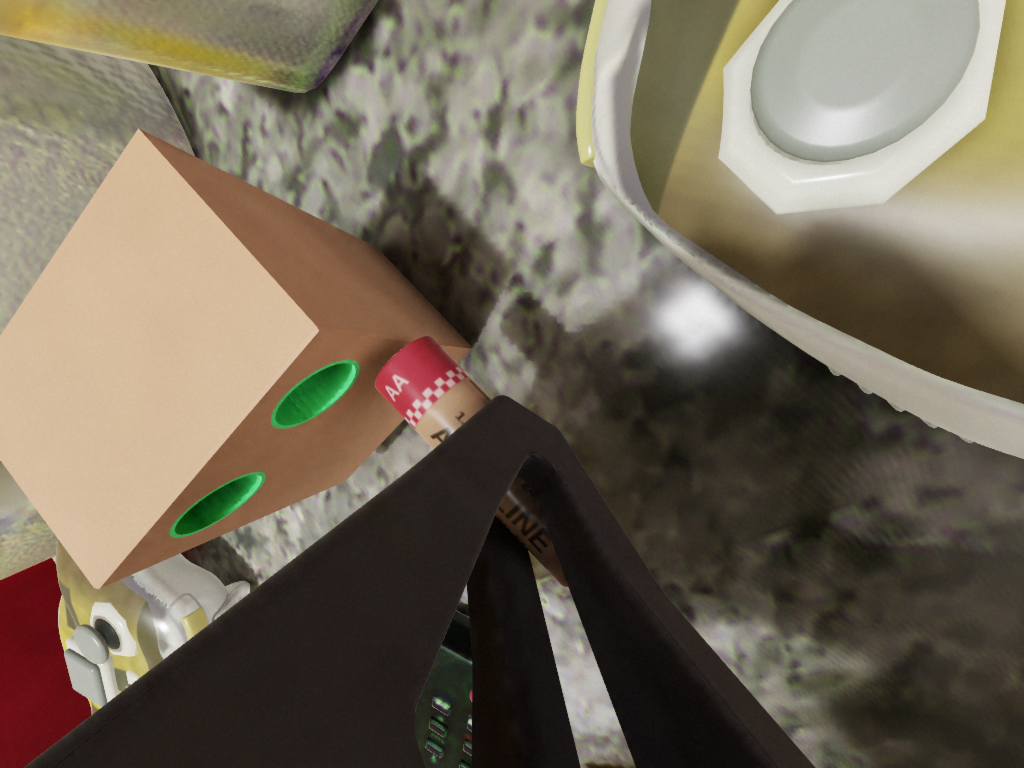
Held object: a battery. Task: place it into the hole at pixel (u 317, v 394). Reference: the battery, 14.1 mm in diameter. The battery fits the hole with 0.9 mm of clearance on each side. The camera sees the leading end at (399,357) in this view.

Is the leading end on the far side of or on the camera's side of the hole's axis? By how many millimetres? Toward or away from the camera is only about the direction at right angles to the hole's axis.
1.7 mm to the far side
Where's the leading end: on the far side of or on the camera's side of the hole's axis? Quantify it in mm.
1.7 mm to the far side
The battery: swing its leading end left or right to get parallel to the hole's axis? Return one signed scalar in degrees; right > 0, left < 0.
1.2
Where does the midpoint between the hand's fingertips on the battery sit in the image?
(500,442)
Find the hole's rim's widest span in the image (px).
95
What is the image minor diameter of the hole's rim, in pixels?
35
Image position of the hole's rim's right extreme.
(354,365)
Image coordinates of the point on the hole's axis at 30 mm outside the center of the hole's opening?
(429,521)
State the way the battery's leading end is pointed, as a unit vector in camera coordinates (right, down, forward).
[-0.70, -0.71, 0.10]
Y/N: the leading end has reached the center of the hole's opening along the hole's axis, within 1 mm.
no
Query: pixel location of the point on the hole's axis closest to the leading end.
(331,409)
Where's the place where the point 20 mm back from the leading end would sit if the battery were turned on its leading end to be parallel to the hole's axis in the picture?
(470,435)
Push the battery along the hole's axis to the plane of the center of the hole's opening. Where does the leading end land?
(387,344)
